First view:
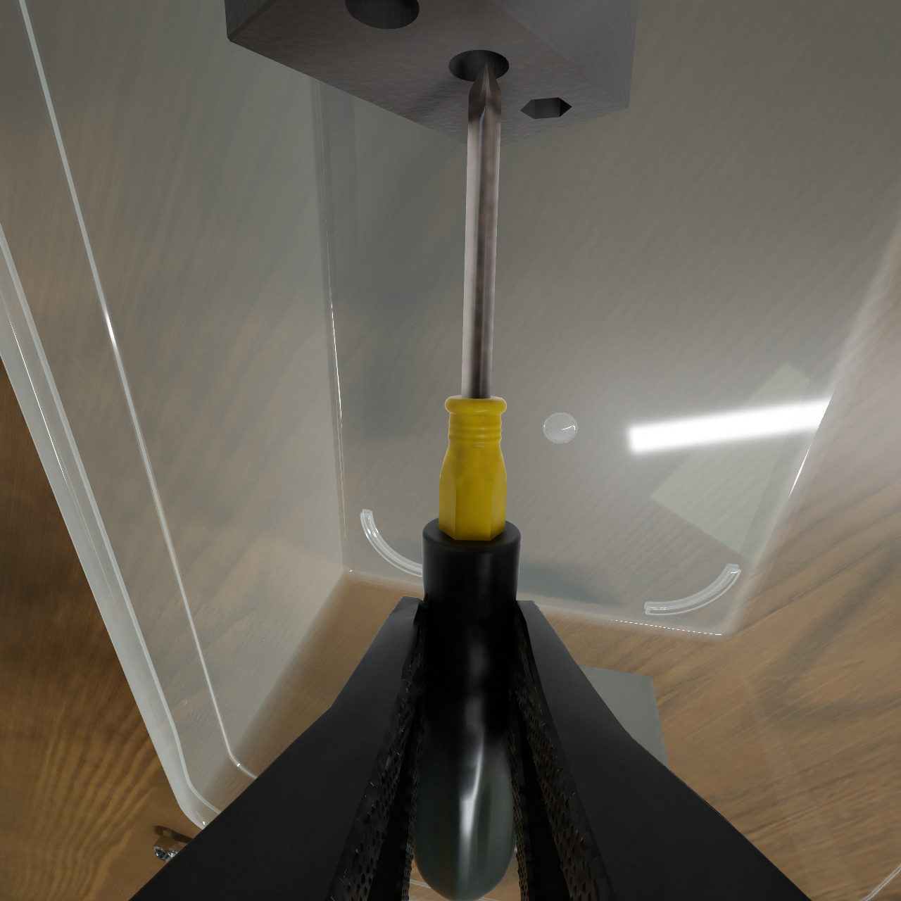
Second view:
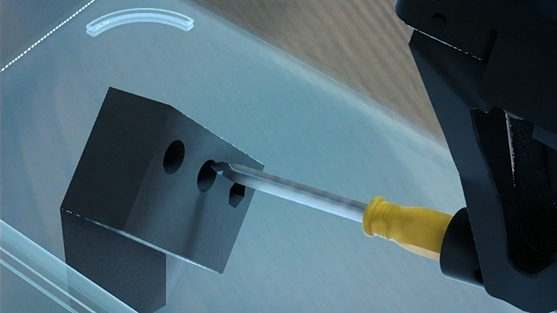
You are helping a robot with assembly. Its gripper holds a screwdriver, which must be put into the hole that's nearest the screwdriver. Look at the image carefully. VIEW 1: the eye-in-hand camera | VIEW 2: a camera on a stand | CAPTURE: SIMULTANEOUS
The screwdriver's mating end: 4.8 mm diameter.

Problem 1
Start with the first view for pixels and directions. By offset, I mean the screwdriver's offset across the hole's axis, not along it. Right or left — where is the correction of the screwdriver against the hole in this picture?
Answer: Left
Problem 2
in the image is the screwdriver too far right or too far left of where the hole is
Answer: too far right
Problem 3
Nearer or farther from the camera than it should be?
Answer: nearer
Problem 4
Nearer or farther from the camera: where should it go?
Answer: farther
